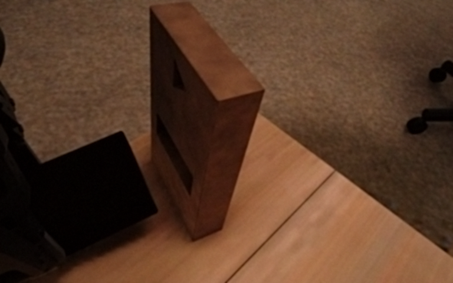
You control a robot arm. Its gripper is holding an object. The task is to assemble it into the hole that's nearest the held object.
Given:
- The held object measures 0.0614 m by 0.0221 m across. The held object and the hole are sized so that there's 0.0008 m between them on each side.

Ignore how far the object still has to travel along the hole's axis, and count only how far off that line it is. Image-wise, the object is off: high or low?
Low

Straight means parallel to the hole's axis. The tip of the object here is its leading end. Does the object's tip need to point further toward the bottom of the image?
Yes

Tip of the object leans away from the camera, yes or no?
No

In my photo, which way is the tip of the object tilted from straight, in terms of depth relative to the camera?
Toward the camera

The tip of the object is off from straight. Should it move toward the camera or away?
away
